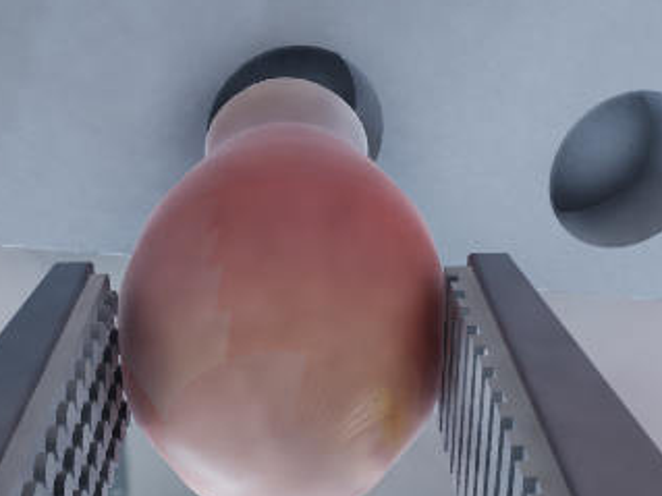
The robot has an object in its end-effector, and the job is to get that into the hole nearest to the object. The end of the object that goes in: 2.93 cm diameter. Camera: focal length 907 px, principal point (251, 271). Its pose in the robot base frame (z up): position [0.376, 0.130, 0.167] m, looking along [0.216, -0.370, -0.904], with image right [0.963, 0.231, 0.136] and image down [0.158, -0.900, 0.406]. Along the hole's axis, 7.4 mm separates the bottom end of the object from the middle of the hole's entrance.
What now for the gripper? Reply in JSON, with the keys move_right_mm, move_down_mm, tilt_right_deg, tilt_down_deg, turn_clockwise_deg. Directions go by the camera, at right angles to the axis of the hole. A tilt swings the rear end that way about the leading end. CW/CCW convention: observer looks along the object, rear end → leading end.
{"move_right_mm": 3.1, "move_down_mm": -0.1, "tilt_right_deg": 10, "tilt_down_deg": -10, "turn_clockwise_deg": 0}

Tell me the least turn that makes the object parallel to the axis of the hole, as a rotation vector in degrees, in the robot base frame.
[-13, 7, 0]

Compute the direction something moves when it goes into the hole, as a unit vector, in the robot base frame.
[0.00, 0.00, -1.00]

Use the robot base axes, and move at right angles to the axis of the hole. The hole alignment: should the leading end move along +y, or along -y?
+y

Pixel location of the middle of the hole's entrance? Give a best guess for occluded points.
(295, 135)

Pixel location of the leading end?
(286, 147)

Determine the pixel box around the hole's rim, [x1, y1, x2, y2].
[206, 45, 382, 217]

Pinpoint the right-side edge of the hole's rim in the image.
(383, 131)

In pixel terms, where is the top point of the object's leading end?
(287, 74)

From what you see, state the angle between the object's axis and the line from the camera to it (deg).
27

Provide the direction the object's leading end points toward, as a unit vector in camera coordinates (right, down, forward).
[0.04, -0.57, 0.82]

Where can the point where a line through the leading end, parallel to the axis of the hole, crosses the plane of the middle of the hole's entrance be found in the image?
(279, 136)
